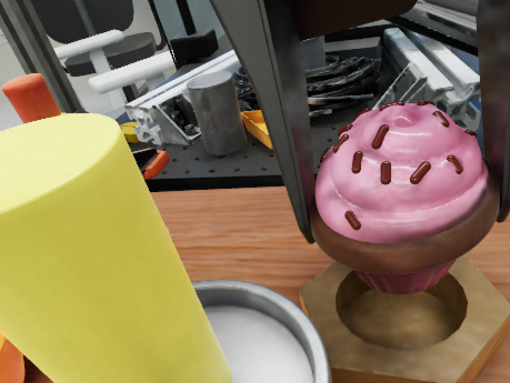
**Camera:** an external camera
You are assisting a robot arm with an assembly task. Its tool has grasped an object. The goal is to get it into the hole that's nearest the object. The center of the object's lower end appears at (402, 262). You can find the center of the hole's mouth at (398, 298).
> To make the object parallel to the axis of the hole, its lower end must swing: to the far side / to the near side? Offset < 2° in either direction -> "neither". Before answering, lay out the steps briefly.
Lower end at (402, 262)
50 mm back along its center line: (391, 115)
If it were straight, that would be at (414, 105)
The difference has a component of 6.8 px to the near side
At about 1.73 px/mm, that's 6.8 / 1.73 = 3.9 mm
Its back end leans asin(3.9 / 50) = 4° that way, so its lower end points to the far side
Answer: near side

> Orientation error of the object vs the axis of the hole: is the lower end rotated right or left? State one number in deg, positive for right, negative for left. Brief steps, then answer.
Lower end at (402, 262)
50 mm back along its center line: (391, 115)
If it were straight, that would be at (414, 105)
The difference has a component of 22.0 px left
At about 4.4 px/mm, that's 22.0 / 4.4 = 5.0 mm
Its back end leans asin(5.0 / 50) = 6° that way, so its lower end points right
Answer: +6

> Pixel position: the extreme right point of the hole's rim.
(468, 303)

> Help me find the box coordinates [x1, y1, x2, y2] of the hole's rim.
[335, 257, 467, 349]

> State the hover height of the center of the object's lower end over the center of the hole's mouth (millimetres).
17.6
